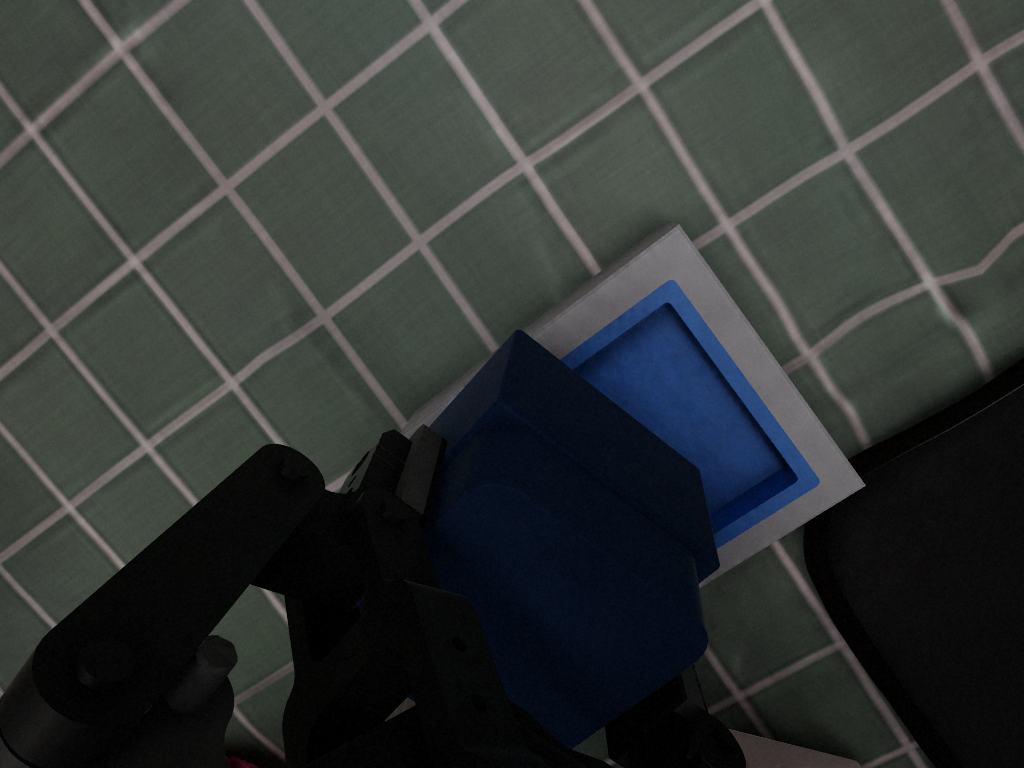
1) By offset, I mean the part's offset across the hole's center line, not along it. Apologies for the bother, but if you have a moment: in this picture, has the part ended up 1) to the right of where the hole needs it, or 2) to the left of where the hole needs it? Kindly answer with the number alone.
2
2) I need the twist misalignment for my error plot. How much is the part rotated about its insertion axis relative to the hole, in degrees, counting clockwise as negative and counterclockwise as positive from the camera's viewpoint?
12.3°
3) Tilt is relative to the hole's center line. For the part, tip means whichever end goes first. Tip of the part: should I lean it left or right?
Left.
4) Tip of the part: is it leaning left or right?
Right.
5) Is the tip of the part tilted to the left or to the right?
The tip is tilted to the right.
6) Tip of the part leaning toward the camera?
Yes
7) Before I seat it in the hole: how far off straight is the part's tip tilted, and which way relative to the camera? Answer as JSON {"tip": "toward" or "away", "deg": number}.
{"tip": "toward", "deg": 12.0}
